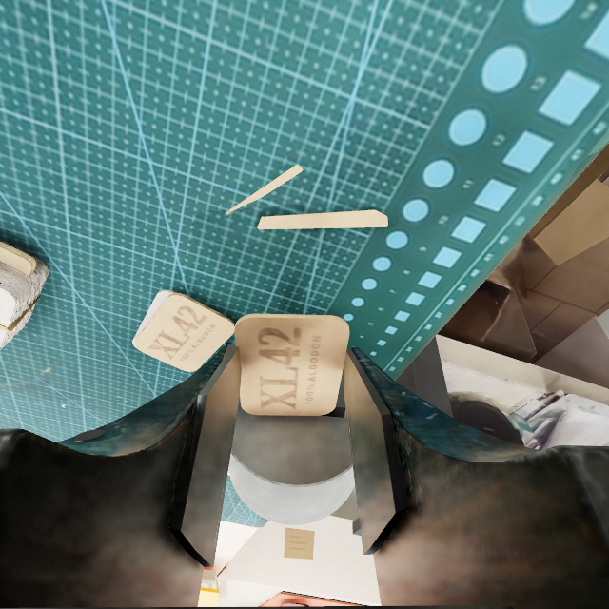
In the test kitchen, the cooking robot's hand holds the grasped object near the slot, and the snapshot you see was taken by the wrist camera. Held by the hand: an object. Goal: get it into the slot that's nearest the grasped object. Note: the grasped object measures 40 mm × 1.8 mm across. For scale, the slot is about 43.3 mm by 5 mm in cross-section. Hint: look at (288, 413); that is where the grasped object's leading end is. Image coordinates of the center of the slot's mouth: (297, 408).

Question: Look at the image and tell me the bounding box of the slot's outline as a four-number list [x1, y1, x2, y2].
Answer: [248, 399, 346, 417]
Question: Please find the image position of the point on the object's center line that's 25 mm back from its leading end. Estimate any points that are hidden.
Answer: (289, 378)
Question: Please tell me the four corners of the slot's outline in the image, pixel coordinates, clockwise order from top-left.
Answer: (250, 399), (346, 407), (346, 417), (248, 409)
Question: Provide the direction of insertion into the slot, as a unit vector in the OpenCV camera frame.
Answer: [-0.05, 0.72, 0.69]
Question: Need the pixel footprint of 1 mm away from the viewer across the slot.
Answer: 2.0
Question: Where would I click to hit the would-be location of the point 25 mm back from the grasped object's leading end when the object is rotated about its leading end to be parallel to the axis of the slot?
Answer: (289, 379)
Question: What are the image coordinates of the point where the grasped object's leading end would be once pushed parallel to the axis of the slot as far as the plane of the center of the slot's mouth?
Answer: (288, 415)
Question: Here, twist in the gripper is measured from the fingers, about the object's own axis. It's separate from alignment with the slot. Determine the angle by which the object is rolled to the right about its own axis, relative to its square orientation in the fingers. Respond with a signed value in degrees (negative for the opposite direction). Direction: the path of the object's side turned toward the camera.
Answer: +1
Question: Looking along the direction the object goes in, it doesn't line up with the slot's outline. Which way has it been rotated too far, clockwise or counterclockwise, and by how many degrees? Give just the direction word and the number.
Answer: counterclockwise 5
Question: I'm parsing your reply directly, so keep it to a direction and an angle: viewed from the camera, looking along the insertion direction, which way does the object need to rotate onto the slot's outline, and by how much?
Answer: clockwise 5°
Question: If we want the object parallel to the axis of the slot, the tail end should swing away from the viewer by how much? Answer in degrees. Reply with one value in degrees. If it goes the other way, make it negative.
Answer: -2
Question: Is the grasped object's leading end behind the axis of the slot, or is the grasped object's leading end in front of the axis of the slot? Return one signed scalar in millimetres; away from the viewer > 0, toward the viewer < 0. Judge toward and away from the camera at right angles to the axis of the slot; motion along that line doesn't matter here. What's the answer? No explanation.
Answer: -3.6
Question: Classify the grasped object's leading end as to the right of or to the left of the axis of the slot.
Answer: left
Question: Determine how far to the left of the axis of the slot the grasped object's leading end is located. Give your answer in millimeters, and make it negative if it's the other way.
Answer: +4.0
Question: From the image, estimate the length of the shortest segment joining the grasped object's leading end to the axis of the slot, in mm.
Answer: 5.4
